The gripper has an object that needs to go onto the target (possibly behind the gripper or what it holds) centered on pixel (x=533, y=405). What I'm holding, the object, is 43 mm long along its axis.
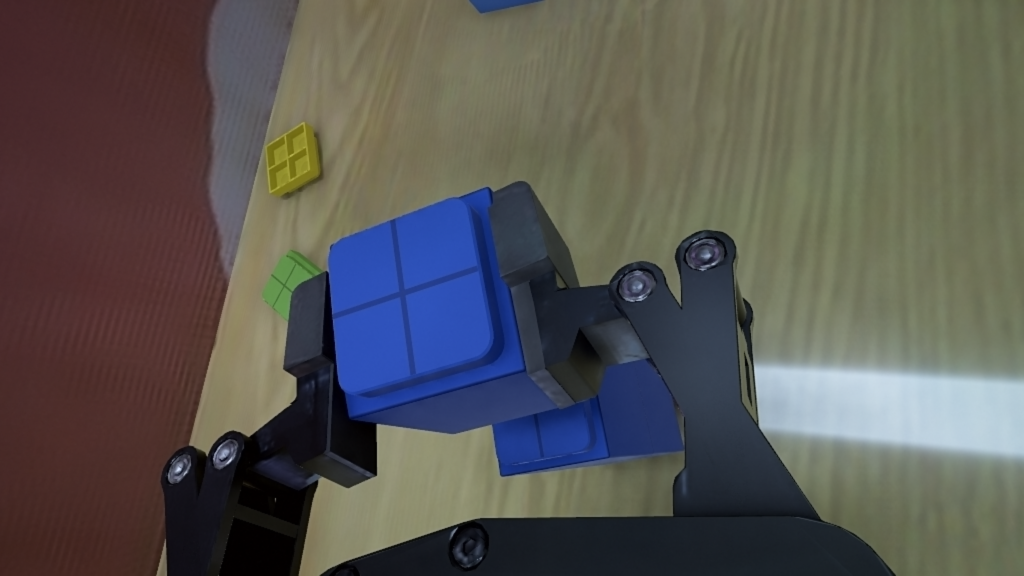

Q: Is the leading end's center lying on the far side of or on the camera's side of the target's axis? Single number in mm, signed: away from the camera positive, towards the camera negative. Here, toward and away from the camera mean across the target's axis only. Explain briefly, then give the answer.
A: Leading end at [504, 345], target at [533, 405]
Gap along the axis ≈ 26.9 mm
Pushed straight on, it lands at [556, 358]
Its miss has a component of 15.1 px towards the camera
Scale that way ≈ 3.53 px/mm
Offset = 15.1 / 3.53 = 4.3 mm
=> -4.3
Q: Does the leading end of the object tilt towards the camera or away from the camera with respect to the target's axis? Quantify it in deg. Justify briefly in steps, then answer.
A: Leading end at [504, 345]
30 mm back along its center line: [441, 313]
If it were straight, that would be at [420, 325]
The difference has a component of 17.3 px towards the camera
At about 4.6 px/mm, that's 17.3 / 4.6 = 3.8 mm
Its rear end leans asin(3.8 / 30) = 7° that way, so its leading end points away from the camera
=> away, 7 degrees
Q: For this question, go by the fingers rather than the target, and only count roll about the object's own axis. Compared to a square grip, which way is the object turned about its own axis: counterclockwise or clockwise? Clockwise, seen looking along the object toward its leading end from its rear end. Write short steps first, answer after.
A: Across its leading end, its midline runs from [491, 279] to [518, 418]
Square in the fingers, that would run from [485, 282] to [525, 415]
So it's rolled about 6° clockwise
=> clockwise
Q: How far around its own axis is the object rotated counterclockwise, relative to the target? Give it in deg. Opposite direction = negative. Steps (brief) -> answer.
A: Across its leading end, its midline runs from [491, 279] to [518, 418]
Matched to the target, that would run from [495, 278] to [515, 418]
So it's rolled about 3° counterclockwise
=> +3
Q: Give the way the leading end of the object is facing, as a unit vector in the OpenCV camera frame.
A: [0.35, 0.27, 0.89]
